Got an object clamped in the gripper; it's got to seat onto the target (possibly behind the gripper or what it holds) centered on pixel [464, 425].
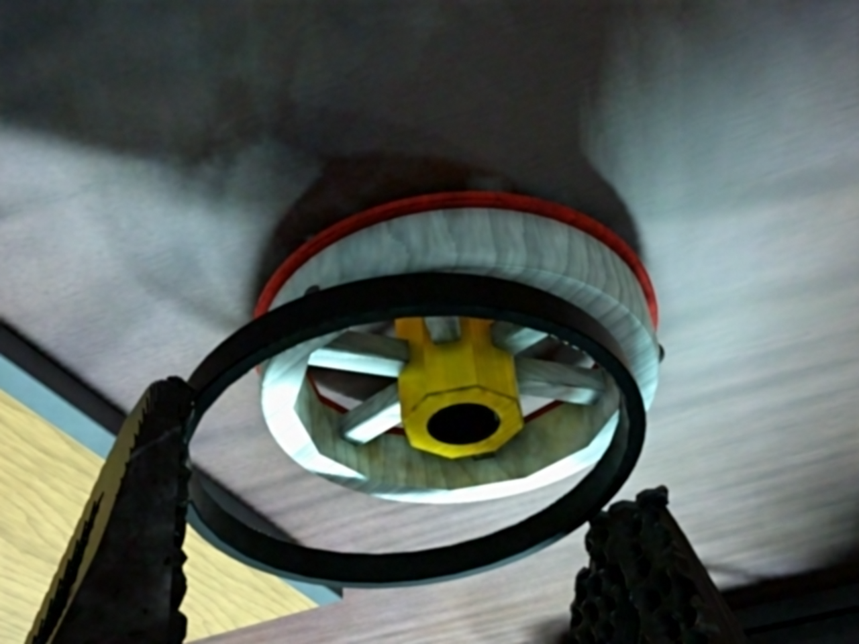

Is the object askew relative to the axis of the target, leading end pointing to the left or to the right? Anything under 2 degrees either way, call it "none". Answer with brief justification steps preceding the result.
Leading end at [408, 441]
10 mm back along its center line: [415, 495]
If it were straight, that would be at [411, 497]
The difference has a component of 4.4 px to the right
At about 6.73 px/mm, that's 4.4 / 6.73 = 0.7 mm
Its tail end leans asin(0.7 / 10) = 4° that way, so its leading end points to the left
So: left
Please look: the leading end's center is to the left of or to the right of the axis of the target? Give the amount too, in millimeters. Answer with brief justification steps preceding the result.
Leading end at [408, 441], target at [464, 425]
Gap along the axis ≈ 3.9 mm
Pushed straight on, it lands at [407, 420]
Its miss has a component of 56.4 px to the left
Scale that way ≈ 6.25 px/mm
Offset = 56.4 / 6.25 = 9.0 mm
So: left, 9.0 mm
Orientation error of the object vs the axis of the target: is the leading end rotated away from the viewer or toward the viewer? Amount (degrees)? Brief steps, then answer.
Leading end at [408, 441]
10 mm back along its center line: [415, 495]
If it were straight, that would be at [411, 497]
The difference has a component of 1.6 px toward the viewer
At about 3.45 px/mm, that's 1.6 / 3.45 = 0.5 mm
Its tail end leans asin(0.5 / 10) = 3° that way, so its leading end points away from the viewer
So: away, 3 degrees
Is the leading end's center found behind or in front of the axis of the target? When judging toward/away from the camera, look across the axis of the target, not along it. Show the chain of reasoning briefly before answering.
Leading end at [408, 441], target at [464, 425]
Gap along the axis ≈ 3.9 mm
Pushed straight on, it lands at [407, 420]
Its miss has a component of 9.2 px toward the viewer
Scale that way ≈ 3.57 px/mm
Offset = 9.2 / 3.57 = 2.6 mm
So: in front
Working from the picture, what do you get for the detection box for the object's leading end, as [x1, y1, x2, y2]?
[169, 270, 635, 559]
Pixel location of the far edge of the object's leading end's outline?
[422, 556]
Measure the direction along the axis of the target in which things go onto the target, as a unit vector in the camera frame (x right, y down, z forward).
[-0.06, -0.75, 0.66]
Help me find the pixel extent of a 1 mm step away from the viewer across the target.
3.5
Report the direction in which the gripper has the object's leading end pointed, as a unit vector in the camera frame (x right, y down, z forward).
[-0.12, -0.71, 0.69]
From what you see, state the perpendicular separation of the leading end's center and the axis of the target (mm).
9.4 mm
